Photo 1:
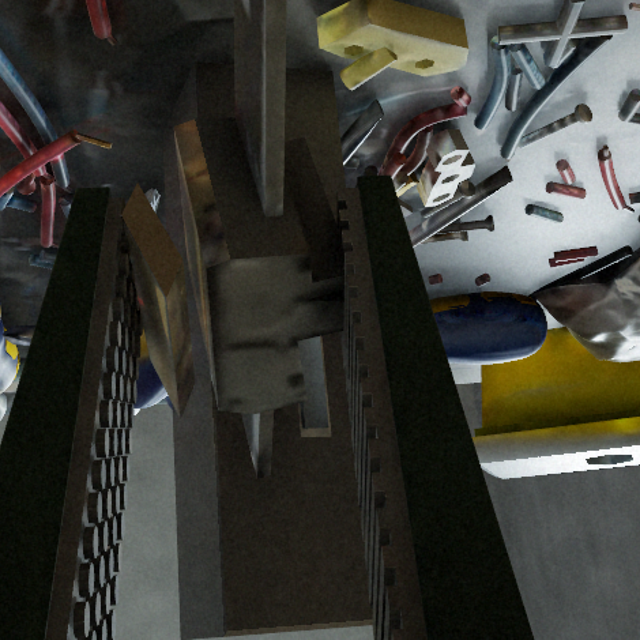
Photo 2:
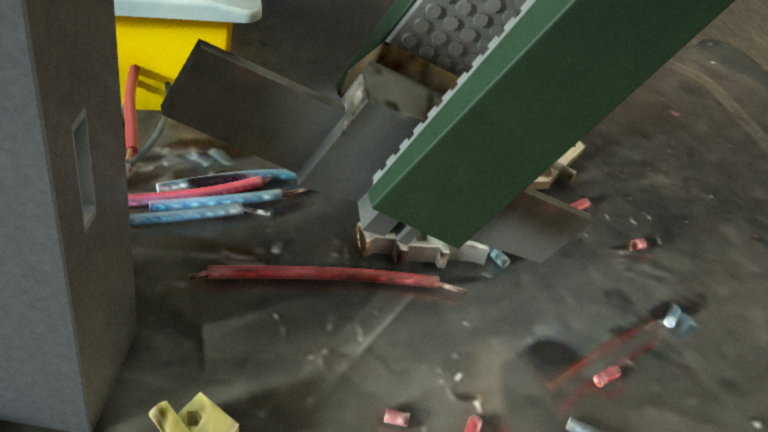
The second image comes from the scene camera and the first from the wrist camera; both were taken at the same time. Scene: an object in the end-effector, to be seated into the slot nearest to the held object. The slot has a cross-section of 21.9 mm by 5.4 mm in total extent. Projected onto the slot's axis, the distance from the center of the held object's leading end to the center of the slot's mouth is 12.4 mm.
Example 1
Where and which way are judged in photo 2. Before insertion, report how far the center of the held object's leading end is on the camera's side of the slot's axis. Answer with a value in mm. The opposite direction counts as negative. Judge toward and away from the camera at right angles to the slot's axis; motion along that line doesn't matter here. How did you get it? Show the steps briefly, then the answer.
Photo 2: leading end at [178, 77], slot at [85, 172]
Photo 1: leading end at [252, 431], slot at [310, 370]
Let g be the gap along the axis, d the offset away from photo 2's camera, and s the offset downward in photo 2
s ≈ -20.3 mm
In photo 2 it looks 12.7 mm out along the axis: 0.95 g + 0.32 d + 0.02 s = 12.7
In photo 1 it looks 2.2 mm across the axis (down is positive): -0.95 d - 0.32 s = 2.2
Solving: g = 12.3 mm, d = 4.5 mm
Answer: -4.5
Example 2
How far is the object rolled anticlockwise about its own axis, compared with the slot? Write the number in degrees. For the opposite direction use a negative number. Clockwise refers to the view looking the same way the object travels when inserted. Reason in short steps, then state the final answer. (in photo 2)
Across its leading end, its midline runs from [159, 109] to [198, 42]
Matched to the slot, that would run from [159, 112] to [198, 39]
So it's rolled about 5° anticlockwise
Answer: 5
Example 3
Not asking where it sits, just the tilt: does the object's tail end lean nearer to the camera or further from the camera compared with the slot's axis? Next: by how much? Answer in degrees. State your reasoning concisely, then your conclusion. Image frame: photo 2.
If it were straight, the object would be seen about 76° from end-on
It's seen about 100° from end-on
Its tail end leans 100 - 76 = 24° further from the camera, so its leading end points nearer to the camera
Answer: 24° further
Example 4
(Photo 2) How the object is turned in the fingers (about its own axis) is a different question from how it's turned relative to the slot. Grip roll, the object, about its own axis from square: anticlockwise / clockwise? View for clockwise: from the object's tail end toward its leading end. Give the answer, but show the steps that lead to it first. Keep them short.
Across its leading end, its midline runs from [159, 109] to [198, 42]
Square in the fingers, that would run from [158, 115] to [198, 36]
So it's rolled about 11° anticlockwise
Answer: anticlockwise
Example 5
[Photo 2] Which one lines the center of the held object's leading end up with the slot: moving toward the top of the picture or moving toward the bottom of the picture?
down
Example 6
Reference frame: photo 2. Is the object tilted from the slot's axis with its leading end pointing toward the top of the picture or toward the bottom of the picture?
up
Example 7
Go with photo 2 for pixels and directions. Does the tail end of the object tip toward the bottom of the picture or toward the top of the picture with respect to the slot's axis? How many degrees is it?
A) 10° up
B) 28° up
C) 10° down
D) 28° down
C
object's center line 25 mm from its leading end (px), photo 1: [250, 343]
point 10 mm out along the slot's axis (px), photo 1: [326, 358]
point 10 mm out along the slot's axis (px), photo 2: [140, 183]
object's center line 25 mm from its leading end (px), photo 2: [296, 126]
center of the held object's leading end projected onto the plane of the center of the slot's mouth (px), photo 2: [111, 64]
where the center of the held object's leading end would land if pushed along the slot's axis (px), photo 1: [234, 443]
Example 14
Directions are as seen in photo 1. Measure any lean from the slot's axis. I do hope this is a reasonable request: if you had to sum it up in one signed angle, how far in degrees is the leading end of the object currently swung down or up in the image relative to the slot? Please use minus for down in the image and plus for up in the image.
-22°
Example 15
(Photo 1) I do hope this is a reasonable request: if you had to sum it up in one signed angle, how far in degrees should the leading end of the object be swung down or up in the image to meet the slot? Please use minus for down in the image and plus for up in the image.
+22°
